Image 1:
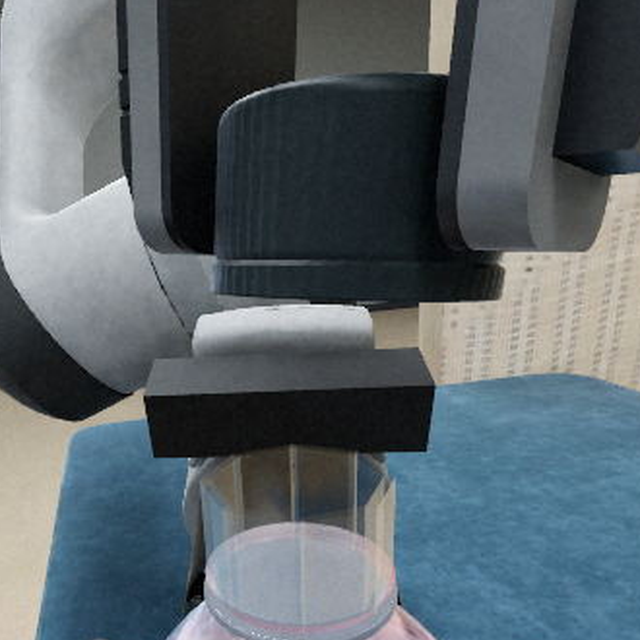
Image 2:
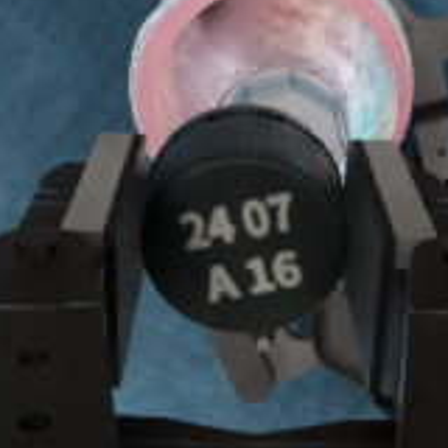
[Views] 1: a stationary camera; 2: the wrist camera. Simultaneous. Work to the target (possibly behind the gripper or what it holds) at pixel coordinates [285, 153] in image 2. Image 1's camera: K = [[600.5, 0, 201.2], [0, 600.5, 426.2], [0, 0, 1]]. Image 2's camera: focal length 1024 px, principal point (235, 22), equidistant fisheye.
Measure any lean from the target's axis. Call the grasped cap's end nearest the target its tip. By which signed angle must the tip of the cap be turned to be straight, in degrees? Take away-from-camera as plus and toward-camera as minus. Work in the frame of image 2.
+6°
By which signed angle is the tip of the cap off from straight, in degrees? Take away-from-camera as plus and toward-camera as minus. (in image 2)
-6°
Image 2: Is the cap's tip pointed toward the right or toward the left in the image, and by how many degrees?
Toward the right, 2°
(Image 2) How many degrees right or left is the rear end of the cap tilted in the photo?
2° left.
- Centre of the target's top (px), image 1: (295, 477)
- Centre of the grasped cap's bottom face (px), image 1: (348, 295)
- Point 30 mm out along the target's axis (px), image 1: (289, 245)
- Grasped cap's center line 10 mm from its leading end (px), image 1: (355, 200)
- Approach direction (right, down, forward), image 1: [0.08, 0.94, 0.32]
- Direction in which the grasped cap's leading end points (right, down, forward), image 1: [-0.01, 0.97, 0.25]
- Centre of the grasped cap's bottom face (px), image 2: (244, 195)
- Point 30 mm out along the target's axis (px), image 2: (297, 206)
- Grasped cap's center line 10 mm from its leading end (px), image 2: (244, 223)
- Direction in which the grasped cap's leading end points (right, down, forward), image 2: [0.01, -0.26, 0.97]
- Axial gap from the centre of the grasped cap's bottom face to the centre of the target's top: 24 mm
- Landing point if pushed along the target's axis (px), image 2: (242, 154)
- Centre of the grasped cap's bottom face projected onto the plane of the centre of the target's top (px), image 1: (348, 491)
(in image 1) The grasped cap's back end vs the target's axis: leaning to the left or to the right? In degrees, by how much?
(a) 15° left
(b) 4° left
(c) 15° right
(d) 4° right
d
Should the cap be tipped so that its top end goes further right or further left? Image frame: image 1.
left
